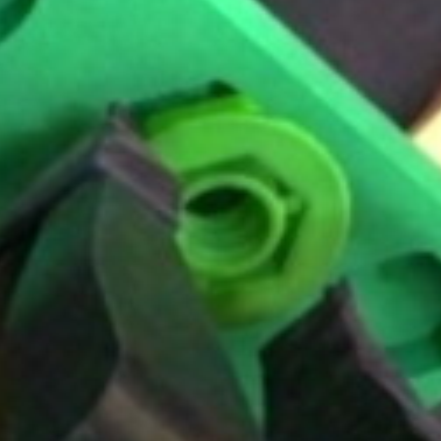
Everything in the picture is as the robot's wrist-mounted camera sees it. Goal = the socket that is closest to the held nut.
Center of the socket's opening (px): (184, 170)
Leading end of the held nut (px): (210, 176)
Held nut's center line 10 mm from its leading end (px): (220, 217)
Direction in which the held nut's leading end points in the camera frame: [-0.17, -0.40, 0.90]
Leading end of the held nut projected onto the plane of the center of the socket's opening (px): (208, 166)
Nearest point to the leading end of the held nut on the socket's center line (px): (186, 180)
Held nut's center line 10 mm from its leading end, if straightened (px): (222, 225)
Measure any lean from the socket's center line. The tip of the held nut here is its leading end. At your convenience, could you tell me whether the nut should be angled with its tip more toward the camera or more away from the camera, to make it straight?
Toward
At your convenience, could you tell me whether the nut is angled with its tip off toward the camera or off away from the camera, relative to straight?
Away
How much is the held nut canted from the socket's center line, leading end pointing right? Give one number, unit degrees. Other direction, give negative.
0
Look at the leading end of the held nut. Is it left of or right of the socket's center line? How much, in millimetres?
Right, 3.3 mm
